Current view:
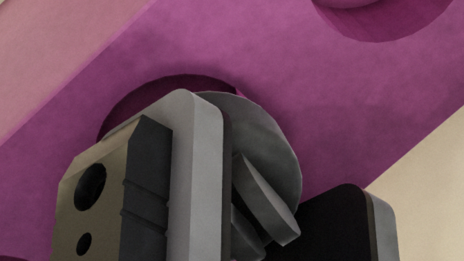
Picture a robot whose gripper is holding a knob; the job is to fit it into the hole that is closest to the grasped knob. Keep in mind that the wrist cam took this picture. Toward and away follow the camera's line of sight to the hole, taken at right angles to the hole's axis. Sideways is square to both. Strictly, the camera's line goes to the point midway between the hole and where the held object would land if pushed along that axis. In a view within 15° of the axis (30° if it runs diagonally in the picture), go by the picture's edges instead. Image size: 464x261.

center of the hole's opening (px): (180,149)
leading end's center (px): (201,162)
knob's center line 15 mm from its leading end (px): (230,225)
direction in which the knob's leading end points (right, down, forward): [-0.25, -0.58, 0.78]
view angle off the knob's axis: 41.4°
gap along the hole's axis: 9.8 mm
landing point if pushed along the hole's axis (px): (182,127)
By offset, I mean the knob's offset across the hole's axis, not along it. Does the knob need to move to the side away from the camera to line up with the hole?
Yes
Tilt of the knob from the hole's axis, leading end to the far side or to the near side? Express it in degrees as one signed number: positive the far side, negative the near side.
-0.9
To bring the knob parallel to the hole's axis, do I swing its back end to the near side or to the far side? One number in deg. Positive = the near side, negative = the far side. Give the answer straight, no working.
0.9
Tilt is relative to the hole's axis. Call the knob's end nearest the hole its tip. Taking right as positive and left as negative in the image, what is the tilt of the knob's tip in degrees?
3.3°
